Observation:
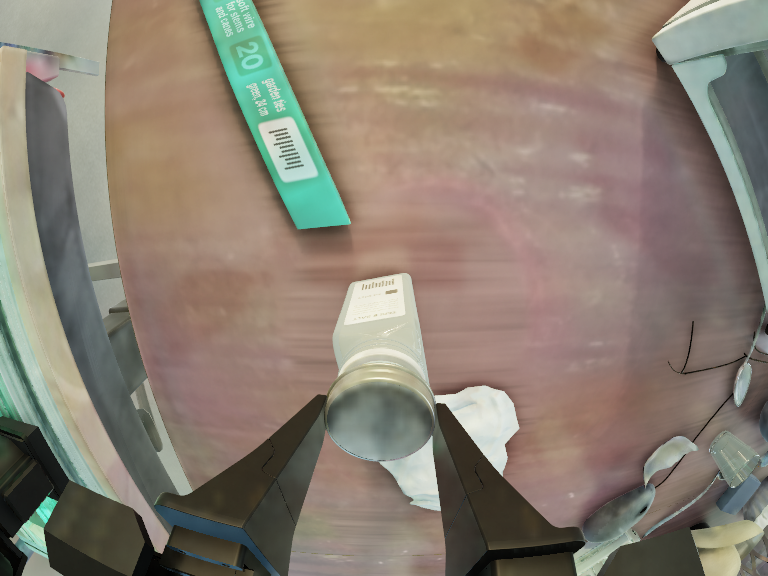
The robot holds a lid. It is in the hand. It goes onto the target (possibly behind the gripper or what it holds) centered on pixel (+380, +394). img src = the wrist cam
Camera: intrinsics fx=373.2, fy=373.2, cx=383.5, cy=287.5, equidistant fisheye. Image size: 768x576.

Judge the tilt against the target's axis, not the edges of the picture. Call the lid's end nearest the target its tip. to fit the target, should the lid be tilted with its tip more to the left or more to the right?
left
